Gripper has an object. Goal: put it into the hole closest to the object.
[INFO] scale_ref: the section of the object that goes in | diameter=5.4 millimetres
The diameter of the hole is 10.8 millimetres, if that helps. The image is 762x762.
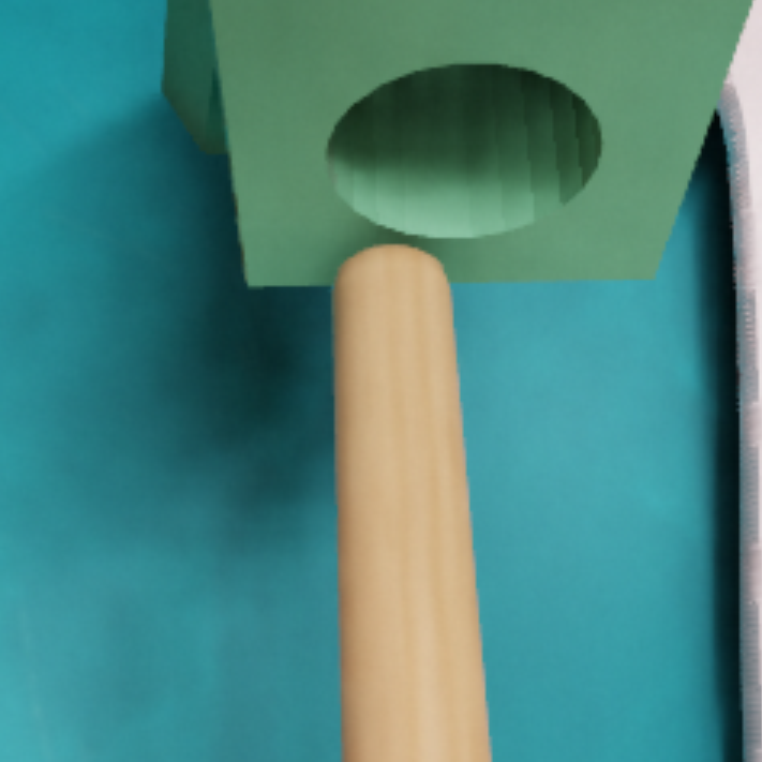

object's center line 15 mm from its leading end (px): [407, 600]
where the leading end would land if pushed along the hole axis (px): [388, 243]
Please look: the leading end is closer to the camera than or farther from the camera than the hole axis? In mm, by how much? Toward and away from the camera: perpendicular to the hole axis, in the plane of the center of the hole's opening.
farther, 5.5 mm
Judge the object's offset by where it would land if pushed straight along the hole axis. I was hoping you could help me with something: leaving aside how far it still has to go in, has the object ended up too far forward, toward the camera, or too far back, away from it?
back
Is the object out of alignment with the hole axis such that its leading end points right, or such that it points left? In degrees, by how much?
left, 0.2°
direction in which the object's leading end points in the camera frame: [-0.06, -0.93, 0.35]
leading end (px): [389, 267]
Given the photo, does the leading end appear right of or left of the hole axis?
left
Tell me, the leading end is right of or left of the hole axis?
left
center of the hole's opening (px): [464, 158]
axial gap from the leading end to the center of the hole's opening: 1.2 mm
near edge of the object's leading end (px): [386, 234]
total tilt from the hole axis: 1.3°
